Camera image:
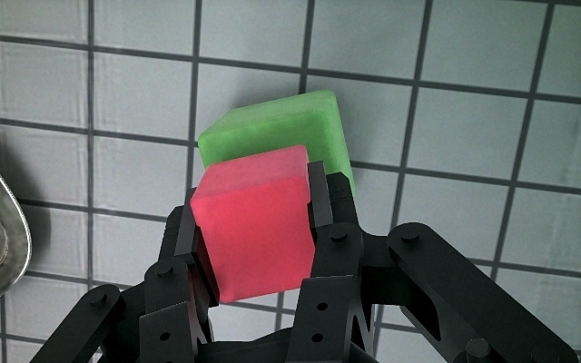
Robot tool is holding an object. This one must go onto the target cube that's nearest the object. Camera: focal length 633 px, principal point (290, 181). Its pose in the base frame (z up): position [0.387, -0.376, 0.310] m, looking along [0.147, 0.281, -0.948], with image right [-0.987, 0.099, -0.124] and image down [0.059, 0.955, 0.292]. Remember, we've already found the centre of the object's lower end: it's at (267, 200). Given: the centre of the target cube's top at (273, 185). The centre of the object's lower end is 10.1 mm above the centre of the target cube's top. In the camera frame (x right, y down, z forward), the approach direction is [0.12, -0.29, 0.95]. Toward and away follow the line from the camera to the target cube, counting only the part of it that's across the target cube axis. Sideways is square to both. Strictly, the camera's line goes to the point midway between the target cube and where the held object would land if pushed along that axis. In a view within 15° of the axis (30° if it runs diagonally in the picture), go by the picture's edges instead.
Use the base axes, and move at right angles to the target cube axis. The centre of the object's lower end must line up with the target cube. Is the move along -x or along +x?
-x

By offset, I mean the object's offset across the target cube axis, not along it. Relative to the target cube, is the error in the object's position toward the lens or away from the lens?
Away from the lens

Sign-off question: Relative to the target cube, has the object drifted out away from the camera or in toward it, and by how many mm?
Out away from the camera, 3 mm

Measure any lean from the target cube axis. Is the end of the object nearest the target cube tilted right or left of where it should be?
left

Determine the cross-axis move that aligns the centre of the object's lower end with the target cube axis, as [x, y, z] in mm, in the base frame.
[-0.9, -2.5, 0.0]

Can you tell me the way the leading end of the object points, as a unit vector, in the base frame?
[0.09, -0.03, -1.00]

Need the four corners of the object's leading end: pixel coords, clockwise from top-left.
(206, 164), (304, 142), (327, 236), (233, 255)

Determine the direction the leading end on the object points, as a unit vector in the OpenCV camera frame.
[0.03, -0.32, 0.95]

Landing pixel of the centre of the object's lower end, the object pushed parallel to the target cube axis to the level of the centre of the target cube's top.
(272, 192)

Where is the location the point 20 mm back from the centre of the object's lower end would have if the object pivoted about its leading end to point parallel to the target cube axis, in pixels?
(258, 220)
